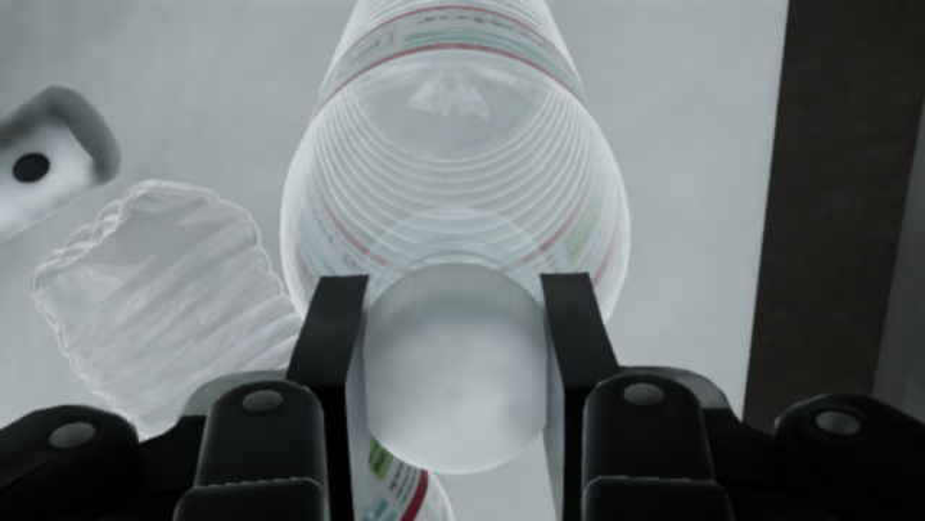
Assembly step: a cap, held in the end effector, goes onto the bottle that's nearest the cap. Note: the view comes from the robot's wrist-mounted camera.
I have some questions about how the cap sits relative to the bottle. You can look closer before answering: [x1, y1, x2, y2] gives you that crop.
[250, 171, 600, 521]
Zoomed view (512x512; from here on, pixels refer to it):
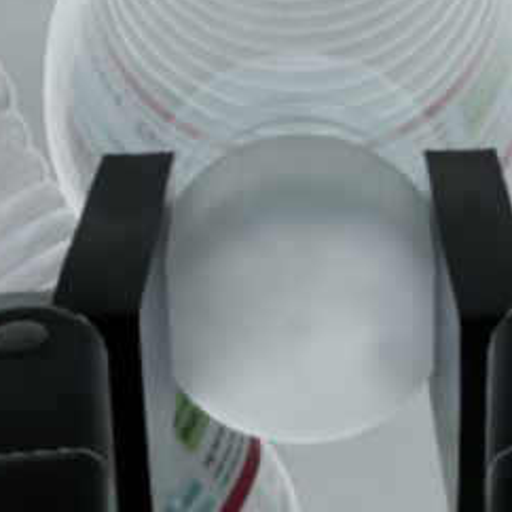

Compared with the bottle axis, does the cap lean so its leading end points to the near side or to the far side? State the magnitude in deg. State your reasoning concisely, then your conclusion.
Leading end at (301, 265)
10 mm back along its center line: (301, 315)
If it were straight, that would be at (303, 318)
The difference has a component of 3.6 px to the near side
At about 9.47 px/mm, that's 3.6 / 9.47 = 0.4 mm
Its back end leans asin(0.4 / 10) = 2° that way, so its leading end points to the far side
Answer: far side, 2°
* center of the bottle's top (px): (301, 231)
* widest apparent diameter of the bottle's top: 282 px
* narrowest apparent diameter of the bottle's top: 244 px
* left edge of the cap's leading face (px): (159, 268)
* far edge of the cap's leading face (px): (304, 388)
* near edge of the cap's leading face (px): (298, 133)
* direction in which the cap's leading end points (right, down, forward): [0.00, -0.37, 0.93]
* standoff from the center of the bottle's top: 6.6 mm
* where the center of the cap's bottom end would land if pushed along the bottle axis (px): (300, 233)
